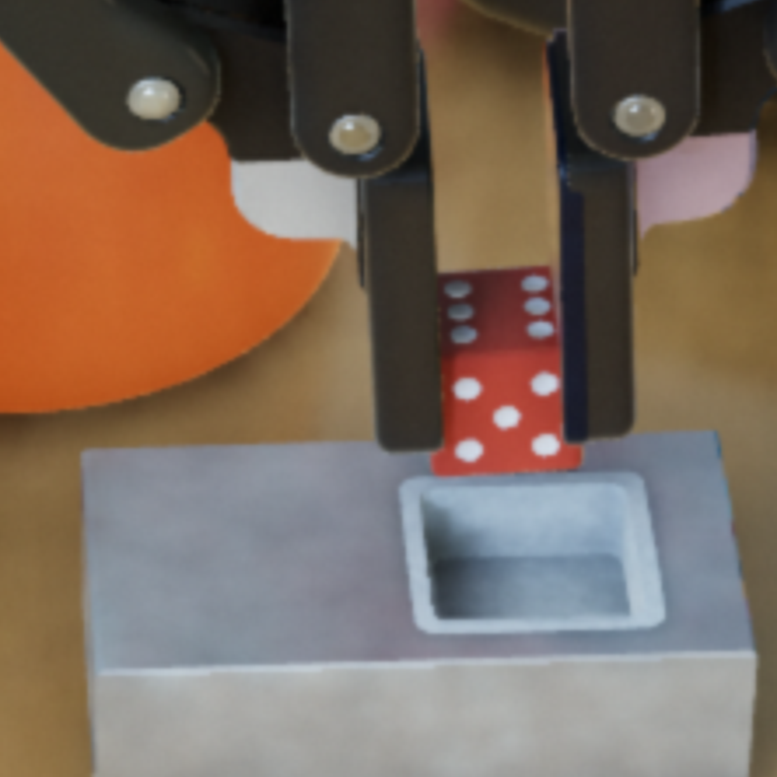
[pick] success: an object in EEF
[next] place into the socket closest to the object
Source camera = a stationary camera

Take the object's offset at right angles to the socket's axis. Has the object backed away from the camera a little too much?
Yes
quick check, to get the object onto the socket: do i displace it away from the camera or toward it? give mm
toward the camera, 6.4 mm
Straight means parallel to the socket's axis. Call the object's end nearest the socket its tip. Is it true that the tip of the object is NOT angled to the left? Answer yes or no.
yes
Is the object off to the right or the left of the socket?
It's off to the left.
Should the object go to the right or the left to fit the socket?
It should go to the right.
